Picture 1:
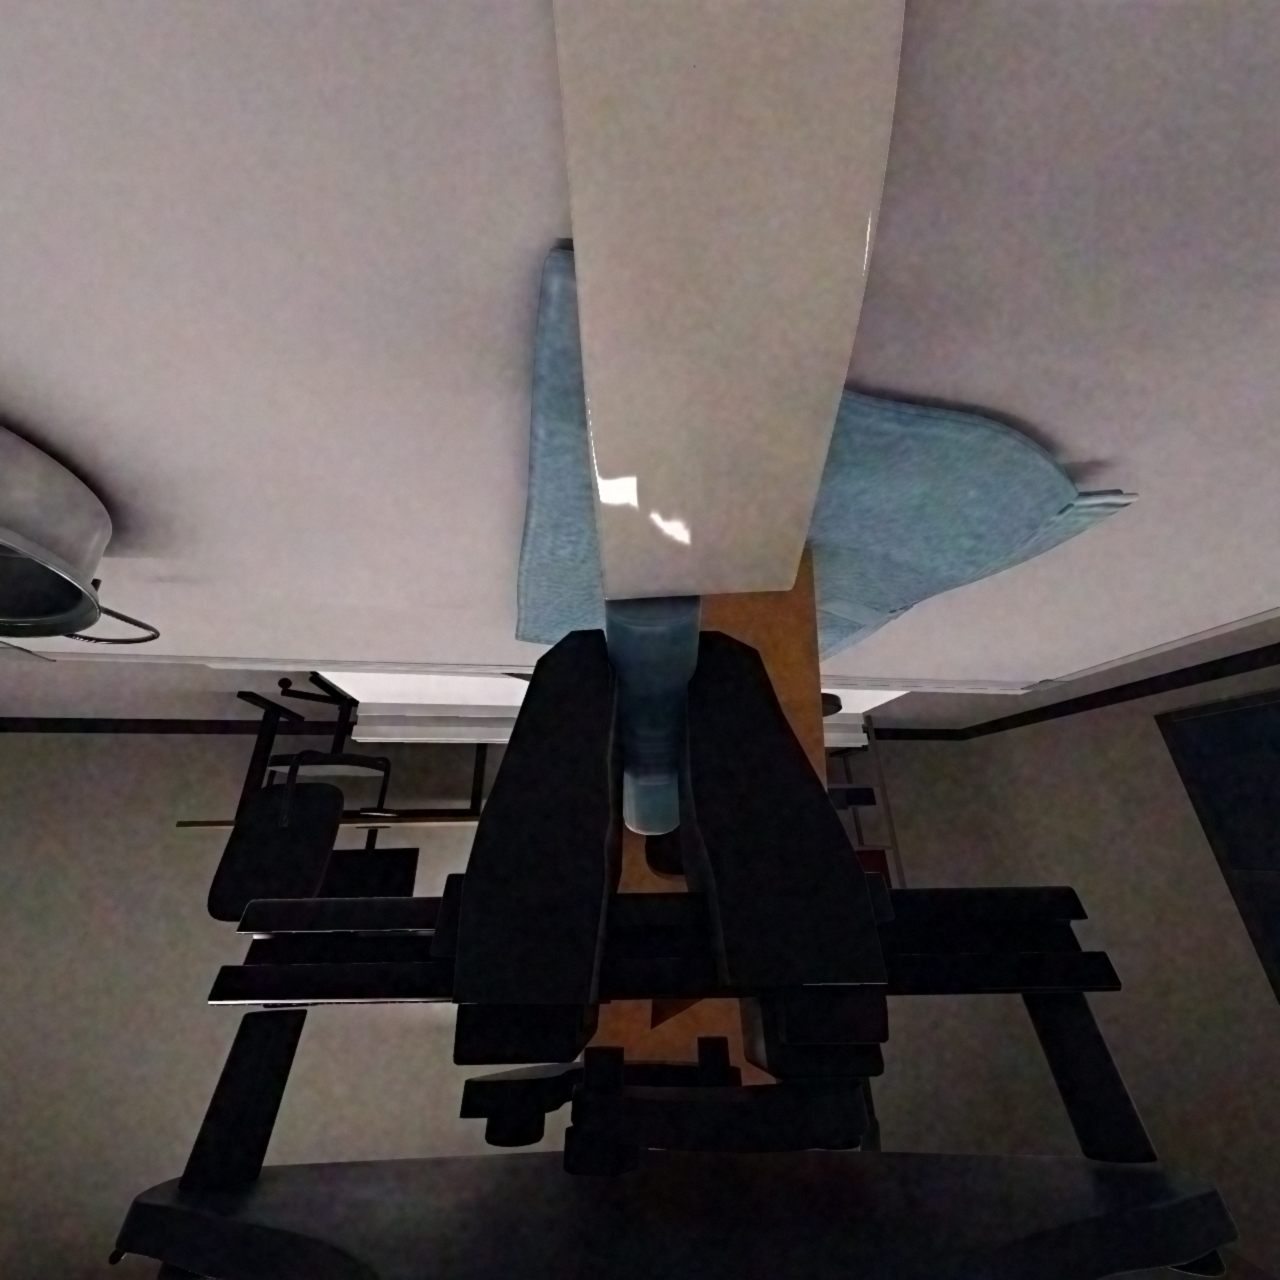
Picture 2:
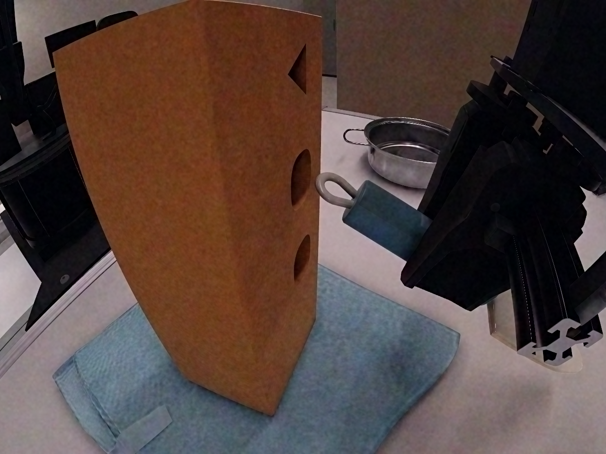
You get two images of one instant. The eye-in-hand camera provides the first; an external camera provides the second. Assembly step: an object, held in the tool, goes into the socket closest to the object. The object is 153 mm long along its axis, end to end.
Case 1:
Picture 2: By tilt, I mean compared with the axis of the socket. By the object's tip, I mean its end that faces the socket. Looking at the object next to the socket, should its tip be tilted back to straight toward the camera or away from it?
Its tip should be tilted back away from the camera.

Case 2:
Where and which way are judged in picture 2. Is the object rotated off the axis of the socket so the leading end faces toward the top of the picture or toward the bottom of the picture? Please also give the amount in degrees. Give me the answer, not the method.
22 degrees up

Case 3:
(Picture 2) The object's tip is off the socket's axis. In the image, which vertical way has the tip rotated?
Up

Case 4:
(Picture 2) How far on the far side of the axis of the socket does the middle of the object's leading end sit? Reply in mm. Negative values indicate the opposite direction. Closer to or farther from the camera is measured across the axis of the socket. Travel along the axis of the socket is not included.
6

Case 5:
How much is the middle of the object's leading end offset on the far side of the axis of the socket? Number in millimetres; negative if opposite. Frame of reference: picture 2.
6

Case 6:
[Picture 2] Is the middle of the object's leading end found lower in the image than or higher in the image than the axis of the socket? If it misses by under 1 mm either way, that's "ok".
higher
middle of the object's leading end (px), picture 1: (652, 832)
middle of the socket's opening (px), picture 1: (678, 843)
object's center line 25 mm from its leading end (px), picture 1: (652, 772)
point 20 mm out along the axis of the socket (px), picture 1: (683, 844)
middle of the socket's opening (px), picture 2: (301, 179)
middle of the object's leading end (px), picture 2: (316, 177)
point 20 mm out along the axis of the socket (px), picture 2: (373, 191)
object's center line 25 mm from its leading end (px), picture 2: (387, 221)
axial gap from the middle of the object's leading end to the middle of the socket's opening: 2 mm
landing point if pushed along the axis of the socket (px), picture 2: (309, 176)
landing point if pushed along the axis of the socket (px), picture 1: (652, 832)

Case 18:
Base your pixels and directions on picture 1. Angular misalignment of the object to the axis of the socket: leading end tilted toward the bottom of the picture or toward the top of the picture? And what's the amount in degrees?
26 degrees down

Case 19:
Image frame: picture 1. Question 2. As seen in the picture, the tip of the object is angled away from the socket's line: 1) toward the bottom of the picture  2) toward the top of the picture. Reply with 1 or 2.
1
